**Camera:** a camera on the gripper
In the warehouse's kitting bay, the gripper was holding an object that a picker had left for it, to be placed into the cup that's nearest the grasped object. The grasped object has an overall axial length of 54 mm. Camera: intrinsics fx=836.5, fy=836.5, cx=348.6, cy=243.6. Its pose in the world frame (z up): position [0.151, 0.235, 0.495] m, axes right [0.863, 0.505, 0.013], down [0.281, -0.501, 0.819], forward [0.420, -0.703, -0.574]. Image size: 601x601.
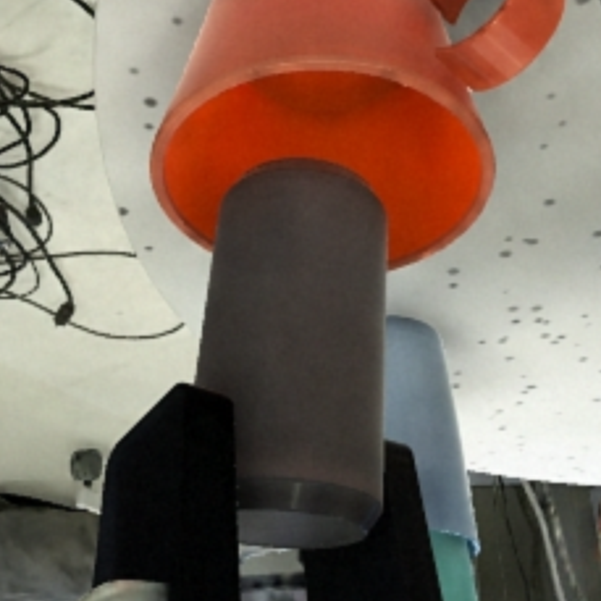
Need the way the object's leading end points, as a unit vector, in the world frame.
[0.01, 0.09, -1.00]
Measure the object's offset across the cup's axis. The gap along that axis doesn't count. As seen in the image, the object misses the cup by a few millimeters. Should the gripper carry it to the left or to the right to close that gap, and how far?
To the right, 3.1 mm
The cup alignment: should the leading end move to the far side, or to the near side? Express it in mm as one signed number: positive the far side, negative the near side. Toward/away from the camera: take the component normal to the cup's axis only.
0.5
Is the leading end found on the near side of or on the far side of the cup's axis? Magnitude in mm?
0.5 mm to the near side
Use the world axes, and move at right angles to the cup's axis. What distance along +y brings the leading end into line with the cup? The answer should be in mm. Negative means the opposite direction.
1.0
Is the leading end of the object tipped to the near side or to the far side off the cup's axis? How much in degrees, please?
4.1 deg to the near side
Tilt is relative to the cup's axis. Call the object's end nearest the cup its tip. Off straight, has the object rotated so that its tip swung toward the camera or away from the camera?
Toward the camera
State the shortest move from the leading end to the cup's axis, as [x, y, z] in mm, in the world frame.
[2.9, 1.0, 0.0]
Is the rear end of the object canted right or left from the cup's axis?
left
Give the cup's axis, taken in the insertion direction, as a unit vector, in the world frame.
[0.00, 0.00, -1.00]
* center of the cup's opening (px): x=323, y=189
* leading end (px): x=305, y=199
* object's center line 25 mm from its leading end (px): x=294, y=335
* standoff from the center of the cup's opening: 2.8 mm
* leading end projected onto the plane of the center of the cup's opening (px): x=305, y=186
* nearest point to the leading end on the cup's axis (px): x=323, y=201
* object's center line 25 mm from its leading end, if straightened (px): x=302, y=330
